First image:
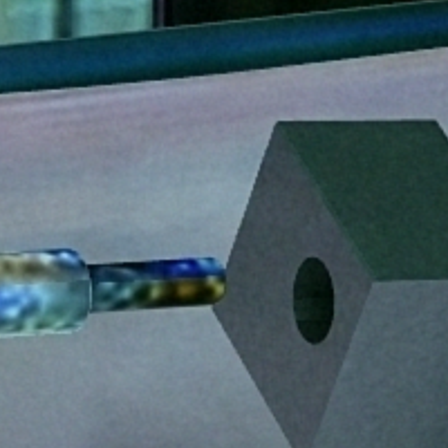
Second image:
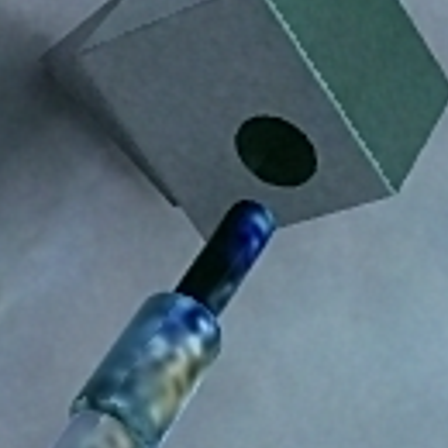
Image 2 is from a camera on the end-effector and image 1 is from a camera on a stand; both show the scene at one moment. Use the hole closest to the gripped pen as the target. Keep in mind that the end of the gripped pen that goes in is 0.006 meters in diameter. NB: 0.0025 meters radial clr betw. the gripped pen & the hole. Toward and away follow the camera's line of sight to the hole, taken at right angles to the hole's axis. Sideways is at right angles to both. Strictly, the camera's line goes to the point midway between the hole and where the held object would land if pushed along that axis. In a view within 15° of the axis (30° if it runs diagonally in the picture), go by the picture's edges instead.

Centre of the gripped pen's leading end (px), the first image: (219, 280)
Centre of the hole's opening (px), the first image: (313, 300)
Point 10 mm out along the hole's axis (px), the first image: (242, 302)
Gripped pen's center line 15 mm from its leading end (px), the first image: (109, 287)
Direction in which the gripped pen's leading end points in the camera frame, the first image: [0.90, -0.07, 0.43]
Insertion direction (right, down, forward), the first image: [0.90, -0.04, 0.44]
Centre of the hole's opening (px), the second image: (275, 151)
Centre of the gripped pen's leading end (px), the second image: (255, 216)
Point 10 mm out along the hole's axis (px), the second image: (244, 198)
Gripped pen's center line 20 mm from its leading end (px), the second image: (181, 327)
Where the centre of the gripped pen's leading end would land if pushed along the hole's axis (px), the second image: (300, 145)
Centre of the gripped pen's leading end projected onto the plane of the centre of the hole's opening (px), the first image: (322, 277)
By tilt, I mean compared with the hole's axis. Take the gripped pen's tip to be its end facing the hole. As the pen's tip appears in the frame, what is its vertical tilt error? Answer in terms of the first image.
Tip tilted up
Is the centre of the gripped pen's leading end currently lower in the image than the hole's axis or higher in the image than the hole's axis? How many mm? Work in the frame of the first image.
2.8 mm higher
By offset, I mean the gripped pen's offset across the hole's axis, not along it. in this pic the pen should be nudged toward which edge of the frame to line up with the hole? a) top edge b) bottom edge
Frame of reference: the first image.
b
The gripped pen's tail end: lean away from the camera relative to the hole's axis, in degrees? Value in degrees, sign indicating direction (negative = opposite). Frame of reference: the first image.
0.7
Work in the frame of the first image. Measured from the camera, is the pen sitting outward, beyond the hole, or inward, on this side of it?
Inward
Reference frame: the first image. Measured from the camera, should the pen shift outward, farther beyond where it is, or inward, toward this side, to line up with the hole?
Outward
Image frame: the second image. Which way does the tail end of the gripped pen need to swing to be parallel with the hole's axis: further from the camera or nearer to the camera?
Nearer
